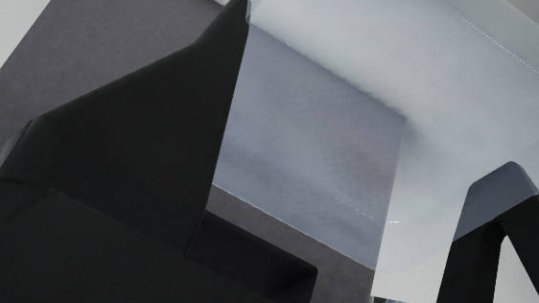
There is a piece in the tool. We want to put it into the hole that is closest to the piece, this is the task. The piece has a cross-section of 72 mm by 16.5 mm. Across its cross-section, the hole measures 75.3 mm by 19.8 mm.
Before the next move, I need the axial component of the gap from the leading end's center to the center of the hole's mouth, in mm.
25.2

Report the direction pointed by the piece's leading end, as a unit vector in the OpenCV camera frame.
[-0.55, 0.52, 0.65]

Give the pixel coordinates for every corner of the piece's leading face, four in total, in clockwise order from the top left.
(178, 108), (384, 225), (379, 276), (157, 157)

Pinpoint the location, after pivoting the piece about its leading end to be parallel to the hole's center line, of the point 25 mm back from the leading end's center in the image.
(333, 154)

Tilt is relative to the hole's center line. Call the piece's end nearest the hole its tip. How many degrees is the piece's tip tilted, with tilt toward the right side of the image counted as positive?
-5°

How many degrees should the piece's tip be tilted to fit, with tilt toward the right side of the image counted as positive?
5°

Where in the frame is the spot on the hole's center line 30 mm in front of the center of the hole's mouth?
(240, 201)

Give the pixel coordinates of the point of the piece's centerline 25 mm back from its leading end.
(340, 143)

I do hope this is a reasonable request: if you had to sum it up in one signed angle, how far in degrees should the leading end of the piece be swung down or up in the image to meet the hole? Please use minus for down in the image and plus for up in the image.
+8°

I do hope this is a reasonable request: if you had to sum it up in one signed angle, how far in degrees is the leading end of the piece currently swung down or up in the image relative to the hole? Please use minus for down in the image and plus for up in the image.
-8°

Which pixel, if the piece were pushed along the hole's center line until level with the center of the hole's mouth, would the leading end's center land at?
(239, 226)

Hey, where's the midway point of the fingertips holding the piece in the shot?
(371, 100)

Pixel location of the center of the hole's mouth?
(193, 240)

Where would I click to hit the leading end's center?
(281, 194)

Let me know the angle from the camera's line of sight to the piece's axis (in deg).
45

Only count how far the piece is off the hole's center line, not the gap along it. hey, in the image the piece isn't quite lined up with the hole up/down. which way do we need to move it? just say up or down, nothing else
down

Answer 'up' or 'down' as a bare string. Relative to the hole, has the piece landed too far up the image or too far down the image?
up

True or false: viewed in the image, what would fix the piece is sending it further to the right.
False

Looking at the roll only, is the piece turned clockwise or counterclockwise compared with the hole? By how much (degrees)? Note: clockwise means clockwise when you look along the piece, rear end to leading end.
1 degree counterclockwise

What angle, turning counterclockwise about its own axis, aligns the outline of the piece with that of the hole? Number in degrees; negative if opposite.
-1
